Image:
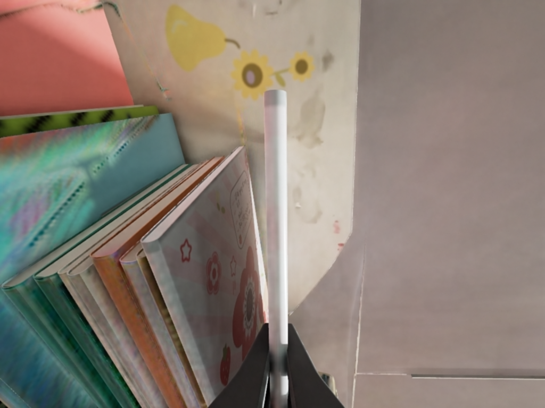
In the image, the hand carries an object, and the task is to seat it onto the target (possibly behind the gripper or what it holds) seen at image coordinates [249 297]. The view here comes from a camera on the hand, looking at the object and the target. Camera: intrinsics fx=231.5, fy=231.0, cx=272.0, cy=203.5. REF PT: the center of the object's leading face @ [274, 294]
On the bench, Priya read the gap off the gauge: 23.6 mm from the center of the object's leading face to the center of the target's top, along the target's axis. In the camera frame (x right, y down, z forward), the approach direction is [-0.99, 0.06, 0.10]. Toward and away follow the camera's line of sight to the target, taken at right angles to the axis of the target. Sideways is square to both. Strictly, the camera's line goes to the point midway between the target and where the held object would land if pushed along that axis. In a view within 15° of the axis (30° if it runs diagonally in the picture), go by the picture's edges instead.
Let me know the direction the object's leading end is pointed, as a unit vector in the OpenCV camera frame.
[-1.00, 0.01, 0.03]

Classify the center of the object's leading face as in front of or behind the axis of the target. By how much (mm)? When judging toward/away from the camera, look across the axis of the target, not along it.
Can't tell exactly from this view: probably between 36.0 mm in front and 20.0 mm in front. A closer look or another angle would help.

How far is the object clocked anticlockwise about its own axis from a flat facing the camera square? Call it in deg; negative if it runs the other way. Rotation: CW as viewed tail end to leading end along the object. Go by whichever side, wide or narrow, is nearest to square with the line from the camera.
31

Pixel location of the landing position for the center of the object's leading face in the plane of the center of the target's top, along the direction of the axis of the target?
[240, 294]

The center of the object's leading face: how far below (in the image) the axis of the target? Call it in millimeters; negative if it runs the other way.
-1.9

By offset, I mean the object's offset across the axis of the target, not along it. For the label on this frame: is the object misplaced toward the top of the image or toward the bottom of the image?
Top

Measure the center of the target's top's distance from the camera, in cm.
20.1 cm

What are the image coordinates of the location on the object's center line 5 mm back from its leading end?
[281, 293]

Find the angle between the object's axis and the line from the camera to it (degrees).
89

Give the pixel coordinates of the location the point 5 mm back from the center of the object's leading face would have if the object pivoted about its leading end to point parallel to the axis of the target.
[281, 293]

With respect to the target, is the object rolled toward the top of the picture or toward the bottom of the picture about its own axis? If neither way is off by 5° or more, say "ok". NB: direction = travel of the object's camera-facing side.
Up

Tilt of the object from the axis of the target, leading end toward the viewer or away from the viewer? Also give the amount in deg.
5° toward

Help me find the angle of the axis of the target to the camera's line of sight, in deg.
78

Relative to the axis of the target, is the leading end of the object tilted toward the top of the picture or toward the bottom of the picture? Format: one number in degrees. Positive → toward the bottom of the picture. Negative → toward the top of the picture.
-1
